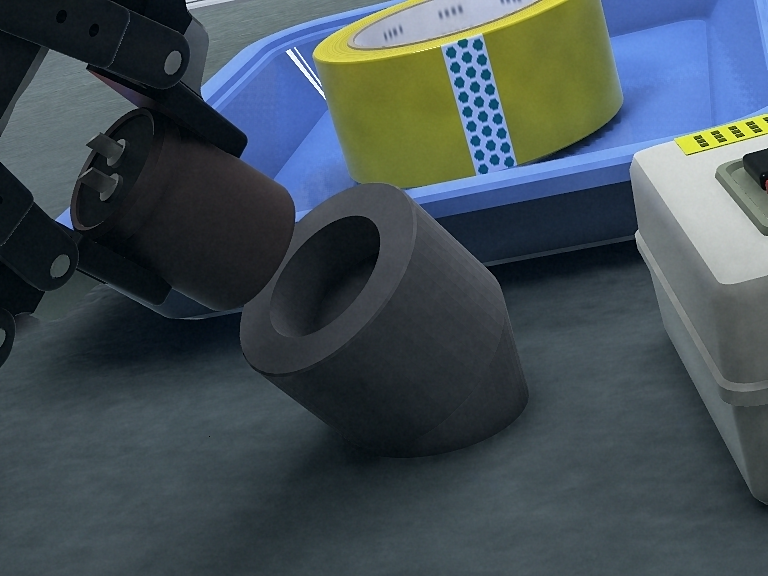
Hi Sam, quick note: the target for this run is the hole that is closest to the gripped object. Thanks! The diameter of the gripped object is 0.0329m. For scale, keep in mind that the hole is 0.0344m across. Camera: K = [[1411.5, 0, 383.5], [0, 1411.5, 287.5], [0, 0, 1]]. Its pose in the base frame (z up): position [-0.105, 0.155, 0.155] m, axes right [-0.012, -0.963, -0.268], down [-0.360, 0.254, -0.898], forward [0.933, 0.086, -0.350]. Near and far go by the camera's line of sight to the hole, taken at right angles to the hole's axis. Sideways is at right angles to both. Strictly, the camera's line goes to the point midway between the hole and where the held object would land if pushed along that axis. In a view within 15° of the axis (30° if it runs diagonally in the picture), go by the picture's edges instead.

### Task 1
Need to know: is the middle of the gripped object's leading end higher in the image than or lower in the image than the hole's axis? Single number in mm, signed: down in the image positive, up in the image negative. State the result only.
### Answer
+6.3
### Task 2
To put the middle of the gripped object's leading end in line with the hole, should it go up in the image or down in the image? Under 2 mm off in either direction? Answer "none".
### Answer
Up
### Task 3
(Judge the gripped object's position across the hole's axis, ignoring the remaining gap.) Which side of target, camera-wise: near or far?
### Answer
Far.
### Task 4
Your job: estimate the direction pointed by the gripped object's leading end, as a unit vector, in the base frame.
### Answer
[0.36, -0.53, -0.77]
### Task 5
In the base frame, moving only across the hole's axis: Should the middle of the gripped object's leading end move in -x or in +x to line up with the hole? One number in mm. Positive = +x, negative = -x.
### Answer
-1.5
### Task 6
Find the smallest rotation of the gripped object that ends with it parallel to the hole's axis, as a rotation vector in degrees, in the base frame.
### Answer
[7, 4, 1]
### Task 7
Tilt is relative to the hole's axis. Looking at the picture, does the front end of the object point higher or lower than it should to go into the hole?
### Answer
higher
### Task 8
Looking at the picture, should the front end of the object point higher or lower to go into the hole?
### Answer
lower
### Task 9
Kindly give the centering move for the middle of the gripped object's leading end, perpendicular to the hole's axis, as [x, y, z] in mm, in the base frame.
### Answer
[-1.5, -6.7, 2.7]
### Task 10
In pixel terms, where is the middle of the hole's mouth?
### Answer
(323, 275)
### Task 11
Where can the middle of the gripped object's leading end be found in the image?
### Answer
(249, 249)
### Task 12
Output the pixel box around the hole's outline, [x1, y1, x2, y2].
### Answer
[269, 215, 380, 337]
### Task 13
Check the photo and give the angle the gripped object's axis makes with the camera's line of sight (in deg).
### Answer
61°
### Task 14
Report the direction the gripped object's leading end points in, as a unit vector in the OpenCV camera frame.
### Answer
[0.71, 0.43, 0.56]
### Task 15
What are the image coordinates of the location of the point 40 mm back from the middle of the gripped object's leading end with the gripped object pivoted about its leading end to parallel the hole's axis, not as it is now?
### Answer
(123, 144)
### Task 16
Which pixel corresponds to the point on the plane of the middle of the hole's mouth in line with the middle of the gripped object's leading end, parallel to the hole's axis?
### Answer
(300, 290)
